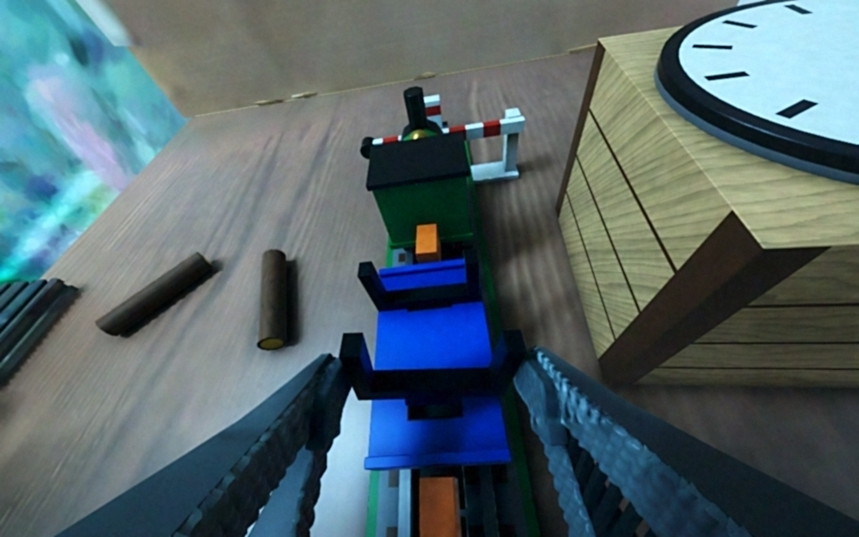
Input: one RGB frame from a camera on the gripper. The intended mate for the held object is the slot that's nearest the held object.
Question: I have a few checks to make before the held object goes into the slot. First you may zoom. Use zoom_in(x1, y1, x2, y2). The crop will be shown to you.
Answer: zoom_in(340, 300, 480, 440)
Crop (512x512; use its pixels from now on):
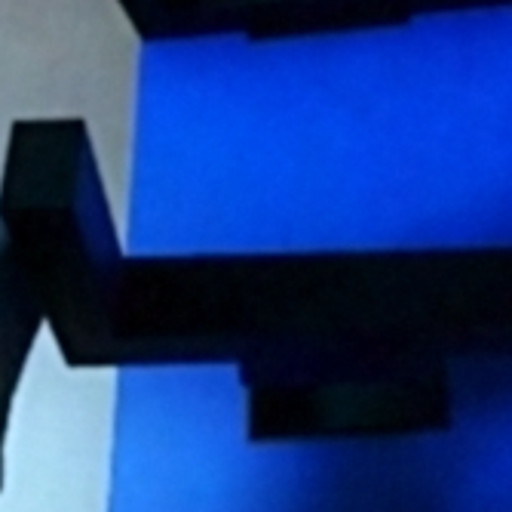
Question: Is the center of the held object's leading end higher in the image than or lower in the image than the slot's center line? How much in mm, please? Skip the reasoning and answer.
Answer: 0 mm
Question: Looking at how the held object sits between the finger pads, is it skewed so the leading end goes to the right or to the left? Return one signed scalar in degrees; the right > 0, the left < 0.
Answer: 0
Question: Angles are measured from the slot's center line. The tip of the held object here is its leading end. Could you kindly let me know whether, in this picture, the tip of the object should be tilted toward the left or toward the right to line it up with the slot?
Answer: The tip should be tilted toward the right.
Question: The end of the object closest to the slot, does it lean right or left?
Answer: It leans left.
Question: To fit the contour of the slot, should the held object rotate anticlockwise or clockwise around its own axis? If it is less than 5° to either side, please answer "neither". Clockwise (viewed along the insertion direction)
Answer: neither
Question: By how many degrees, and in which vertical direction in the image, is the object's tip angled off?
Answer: 7° down
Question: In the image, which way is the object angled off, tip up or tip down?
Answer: Tip down
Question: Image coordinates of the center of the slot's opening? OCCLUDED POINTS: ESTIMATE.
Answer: (345, 382)
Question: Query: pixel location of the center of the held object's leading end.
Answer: (333, 353)
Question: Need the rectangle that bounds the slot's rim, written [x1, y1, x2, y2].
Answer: [254, 330, 441, 435]
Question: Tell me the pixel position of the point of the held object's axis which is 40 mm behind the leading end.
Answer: (342, 172)
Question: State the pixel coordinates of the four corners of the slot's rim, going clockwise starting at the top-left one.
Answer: (254, 345), (433, 330), (441, 421), (254, 435)
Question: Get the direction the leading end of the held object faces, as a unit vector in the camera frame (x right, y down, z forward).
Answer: [-0.01, 0.69, 0.73]
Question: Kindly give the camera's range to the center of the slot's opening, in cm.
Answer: 14.0 cm
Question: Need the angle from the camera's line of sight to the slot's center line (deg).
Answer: 14°
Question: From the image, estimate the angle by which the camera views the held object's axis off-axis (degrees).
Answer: 20°
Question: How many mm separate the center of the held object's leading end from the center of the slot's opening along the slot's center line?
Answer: Hard to tell when looking along the axis: probably 9 to 24 mm. A look from the side would settle it.
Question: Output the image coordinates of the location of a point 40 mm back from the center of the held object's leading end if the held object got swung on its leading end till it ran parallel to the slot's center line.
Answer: (261, 231)
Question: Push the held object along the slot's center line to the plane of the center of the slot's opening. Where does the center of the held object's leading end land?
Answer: (348, 378)
